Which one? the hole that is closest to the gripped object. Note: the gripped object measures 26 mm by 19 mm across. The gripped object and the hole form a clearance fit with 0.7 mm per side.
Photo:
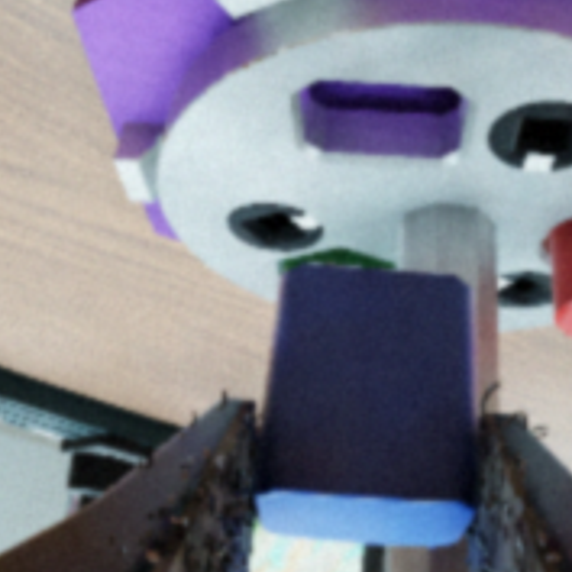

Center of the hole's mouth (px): (382, 127)
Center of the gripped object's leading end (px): (374, 303)
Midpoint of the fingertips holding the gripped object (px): (367, 446)
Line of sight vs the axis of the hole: 54°
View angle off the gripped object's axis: 57°
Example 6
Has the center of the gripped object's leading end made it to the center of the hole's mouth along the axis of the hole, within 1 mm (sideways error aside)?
No
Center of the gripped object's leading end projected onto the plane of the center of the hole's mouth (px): (385, 114)
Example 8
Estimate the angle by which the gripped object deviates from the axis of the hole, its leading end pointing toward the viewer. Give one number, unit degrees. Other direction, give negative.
-9
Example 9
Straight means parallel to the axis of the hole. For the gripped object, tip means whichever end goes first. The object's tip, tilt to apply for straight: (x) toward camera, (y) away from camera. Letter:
x
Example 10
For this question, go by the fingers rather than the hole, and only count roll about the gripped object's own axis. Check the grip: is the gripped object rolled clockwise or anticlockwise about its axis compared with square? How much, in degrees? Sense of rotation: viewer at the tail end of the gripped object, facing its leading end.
2° clockwise
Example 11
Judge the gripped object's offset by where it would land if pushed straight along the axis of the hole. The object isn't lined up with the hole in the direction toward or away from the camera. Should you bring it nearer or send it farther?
Farther
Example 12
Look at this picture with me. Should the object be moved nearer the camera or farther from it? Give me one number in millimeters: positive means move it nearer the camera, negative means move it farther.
-4 mm
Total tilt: 9°
